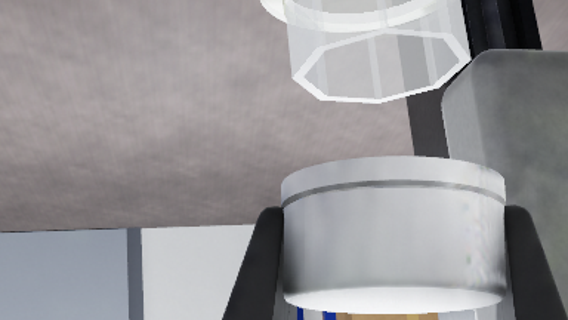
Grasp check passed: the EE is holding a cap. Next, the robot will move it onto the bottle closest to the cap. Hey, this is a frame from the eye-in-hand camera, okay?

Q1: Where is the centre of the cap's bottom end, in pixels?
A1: (392, 186)
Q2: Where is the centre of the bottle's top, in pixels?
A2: (381, 68)
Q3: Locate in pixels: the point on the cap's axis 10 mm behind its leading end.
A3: (393, 258)
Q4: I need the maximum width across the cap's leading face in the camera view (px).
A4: 222
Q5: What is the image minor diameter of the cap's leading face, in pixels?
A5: 55
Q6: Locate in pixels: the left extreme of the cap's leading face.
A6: (282, 189)
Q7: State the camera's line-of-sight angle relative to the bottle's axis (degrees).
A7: 66
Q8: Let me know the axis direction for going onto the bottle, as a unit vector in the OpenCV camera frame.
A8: [-0.11, -0.93, 0.36]
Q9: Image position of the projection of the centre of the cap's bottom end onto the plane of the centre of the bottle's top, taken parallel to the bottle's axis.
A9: (379, 90)
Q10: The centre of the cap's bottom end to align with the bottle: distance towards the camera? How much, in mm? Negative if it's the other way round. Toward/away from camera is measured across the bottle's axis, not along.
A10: 7.5
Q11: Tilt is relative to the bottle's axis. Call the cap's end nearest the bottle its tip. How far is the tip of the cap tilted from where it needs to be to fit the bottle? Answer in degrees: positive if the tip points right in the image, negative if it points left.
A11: +6°
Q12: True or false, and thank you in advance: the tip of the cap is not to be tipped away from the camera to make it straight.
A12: False
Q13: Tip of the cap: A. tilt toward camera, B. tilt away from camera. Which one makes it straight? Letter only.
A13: B
